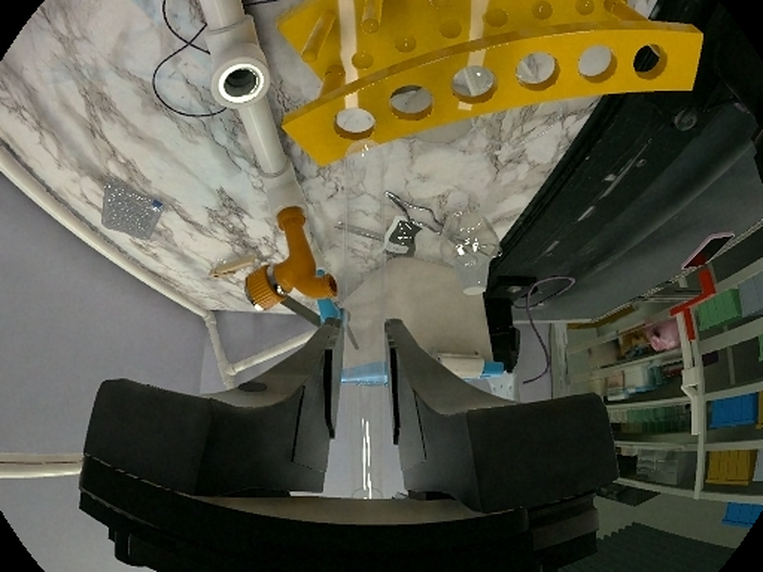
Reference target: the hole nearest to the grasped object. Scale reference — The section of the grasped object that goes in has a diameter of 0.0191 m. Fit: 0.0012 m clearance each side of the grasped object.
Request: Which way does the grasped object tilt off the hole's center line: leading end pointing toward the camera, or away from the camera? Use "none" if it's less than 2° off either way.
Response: toward
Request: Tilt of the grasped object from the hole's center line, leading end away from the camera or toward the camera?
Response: toward
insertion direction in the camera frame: [0.01, -0.93, 0.36]
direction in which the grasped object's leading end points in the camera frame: [0.00, -1.00, -0.07]
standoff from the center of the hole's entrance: 12 mm
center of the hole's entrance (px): (354, 124)
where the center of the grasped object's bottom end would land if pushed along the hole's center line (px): (366, 126)
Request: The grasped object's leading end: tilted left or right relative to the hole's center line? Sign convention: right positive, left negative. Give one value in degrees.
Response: -3
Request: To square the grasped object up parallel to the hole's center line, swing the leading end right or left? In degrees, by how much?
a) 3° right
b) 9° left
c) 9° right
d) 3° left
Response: a
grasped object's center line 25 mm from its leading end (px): (364, 188)
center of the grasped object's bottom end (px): (365, 141)
